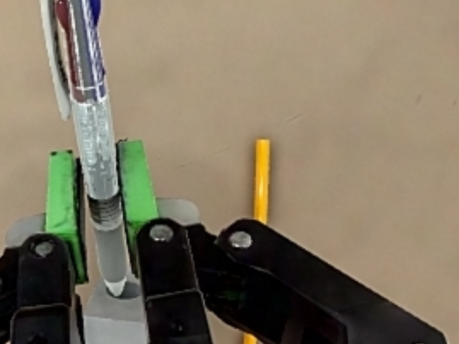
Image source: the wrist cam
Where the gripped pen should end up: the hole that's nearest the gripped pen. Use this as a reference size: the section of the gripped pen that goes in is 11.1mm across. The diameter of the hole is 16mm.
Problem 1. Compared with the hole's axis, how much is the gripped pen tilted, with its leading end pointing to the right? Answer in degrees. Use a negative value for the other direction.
5
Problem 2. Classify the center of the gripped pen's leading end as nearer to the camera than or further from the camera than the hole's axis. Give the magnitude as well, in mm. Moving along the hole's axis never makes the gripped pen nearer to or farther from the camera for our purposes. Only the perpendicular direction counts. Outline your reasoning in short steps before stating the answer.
Leading end at (117, 292), hole at (124, 290)
Gap along the axis ≈ 2.4 mm
Pushed straight in, it lands at (116, 297)
Its miss has a component of 7.9 px nearer to the camera
Scale that way ≈ 1.16 px/mm
Offset = 7.9 / 1.16 = 6.8 mm
Answer: nearer, 6.8 mm
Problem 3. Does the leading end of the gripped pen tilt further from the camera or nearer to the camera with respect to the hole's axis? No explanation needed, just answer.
further
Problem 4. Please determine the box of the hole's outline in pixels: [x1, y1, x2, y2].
[105, 281, 142, 299]
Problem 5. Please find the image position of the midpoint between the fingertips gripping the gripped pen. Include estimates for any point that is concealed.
(101, 175)
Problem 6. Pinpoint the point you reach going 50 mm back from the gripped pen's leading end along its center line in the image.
(106, 219)
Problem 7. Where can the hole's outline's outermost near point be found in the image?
(123, 299)
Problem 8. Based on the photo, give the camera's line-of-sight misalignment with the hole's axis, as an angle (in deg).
60 deg
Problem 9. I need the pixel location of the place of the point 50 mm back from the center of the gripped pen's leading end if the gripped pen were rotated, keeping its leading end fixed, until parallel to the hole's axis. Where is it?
(121, 178)
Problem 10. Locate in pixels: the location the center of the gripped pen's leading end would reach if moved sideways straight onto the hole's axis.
(124, 285)
